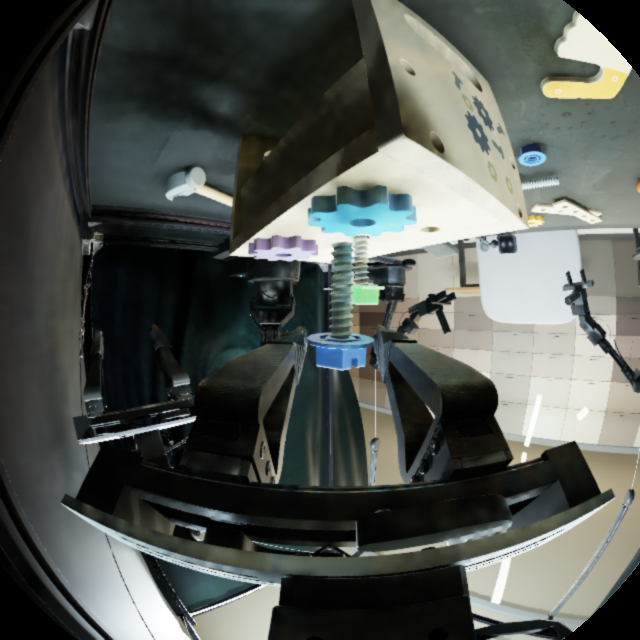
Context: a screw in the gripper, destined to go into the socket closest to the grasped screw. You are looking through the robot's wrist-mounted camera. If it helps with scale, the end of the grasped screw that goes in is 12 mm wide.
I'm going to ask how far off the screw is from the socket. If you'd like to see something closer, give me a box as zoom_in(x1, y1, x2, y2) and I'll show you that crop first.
zoom_in(270, 180, 420, 330)
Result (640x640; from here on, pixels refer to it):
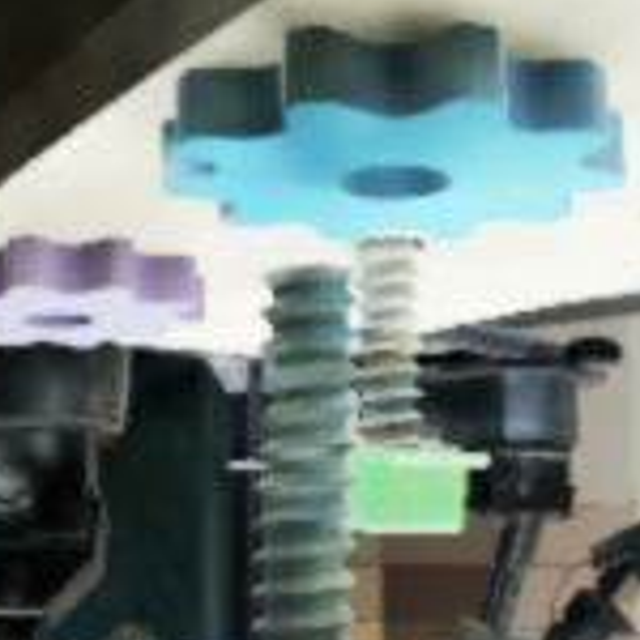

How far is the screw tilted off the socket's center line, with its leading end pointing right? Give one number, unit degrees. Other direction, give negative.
2

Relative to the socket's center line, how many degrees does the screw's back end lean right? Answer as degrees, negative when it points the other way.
-2

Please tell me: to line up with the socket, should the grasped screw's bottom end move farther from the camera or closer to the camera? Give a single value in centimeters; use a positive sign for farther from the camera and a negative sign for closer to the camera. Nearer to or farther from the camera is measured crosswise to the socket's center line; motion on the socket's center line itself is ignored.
-0.02

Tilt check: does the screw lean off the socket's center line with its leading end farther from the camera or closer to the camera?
closer

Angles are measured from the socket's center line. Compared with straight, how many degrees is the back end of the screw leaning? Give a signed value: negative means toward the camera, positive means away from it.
+5°

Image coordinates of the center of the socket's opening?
(394, 183)

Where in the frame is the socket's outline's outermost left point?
(336, 184)

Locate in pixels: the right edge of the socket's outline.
(452, 183)

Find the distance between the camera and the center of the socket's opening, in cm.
13.9 cm

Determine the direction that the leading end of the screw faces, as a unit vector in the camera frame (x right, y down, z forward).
[0.02, -0.99, -0.12]

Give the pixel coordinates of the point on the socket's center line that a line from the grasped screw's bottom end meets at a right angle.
(397, 266)

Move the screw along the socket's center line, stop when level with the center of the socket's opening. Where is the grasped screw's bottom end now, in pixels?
(304, 186)
